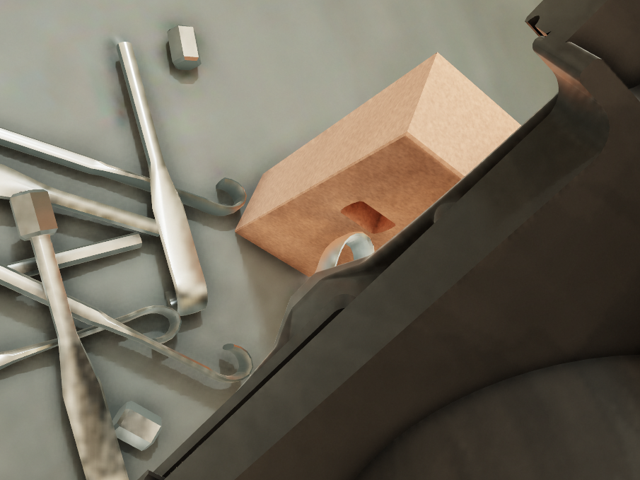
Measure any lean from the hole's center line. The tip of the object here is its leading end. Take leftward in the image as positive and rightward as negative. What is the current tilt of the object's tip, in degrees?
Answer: -3°
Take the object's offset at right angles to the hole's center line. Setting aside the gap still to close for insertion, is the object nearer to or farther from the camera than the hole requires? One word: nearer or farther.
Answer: farther
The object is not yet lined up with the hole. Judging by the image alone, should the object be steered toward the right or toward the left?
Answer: Toward the right
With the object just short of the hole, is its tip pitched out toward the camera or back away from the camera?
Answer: Back away from the camera
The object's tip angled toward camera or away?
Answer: away
